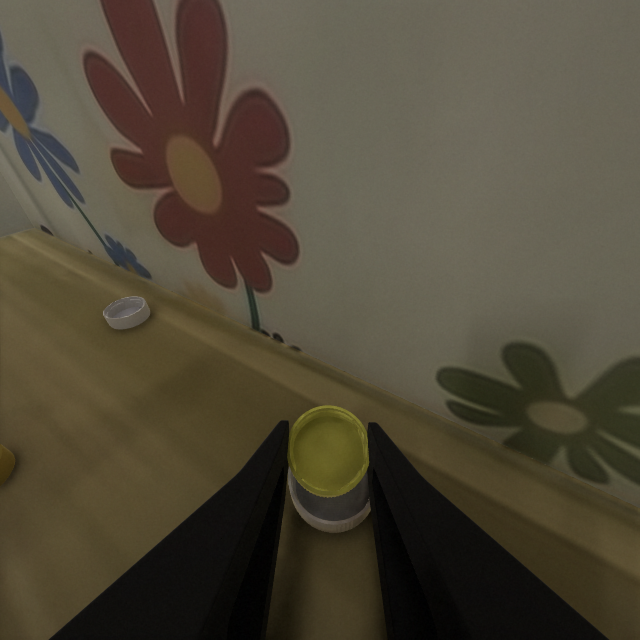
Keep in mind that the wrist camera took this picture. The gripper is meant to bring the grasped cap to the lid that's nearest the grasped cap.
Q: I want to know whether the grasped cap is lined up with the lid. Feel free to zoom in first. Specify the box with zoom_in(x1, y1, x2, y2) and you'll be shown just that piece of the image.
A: zoom_in(210, 370, 400, 560)
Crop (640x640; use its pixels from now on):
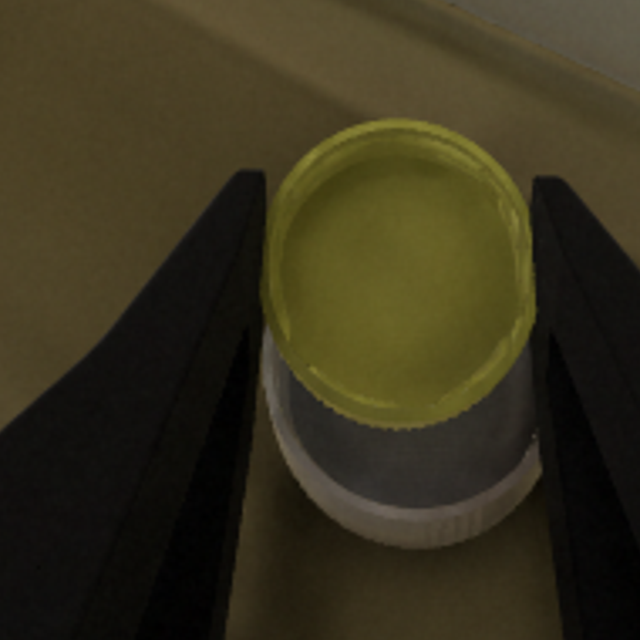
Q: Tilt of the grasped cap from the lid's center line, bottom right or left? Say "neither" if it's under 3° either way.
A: neither
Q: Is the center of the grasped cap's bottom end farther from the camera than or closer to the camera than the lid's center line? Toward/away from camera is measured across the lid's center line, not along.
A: closer
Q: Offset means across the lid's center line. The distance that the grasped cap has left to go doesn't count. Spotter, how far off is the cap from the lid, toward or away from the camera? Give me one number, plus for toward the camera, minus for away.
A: +3 mm
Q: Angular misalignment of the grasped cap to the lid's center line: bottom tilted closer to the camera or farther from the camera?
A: farther
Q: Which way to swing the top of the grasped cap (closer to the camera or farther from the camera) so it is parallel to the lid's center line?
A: farther
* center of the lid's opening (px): (413, 343)
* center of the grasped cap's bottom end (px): (397, 279)
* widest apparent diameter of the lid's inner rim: 300 px
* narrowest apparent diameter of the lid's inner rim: 286 px
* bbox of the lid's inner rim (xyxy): [271, 211, 558, 509]
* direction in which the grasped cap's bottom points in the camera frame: [0.00, 0.58, 0.82]
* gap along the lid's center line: 24 mm
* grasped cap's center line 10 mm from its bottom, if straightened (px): (396, 233)
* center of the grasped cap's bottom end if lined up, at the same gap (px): (413, 250)
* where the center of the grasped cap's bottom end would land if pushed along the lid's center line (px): (399, 370)
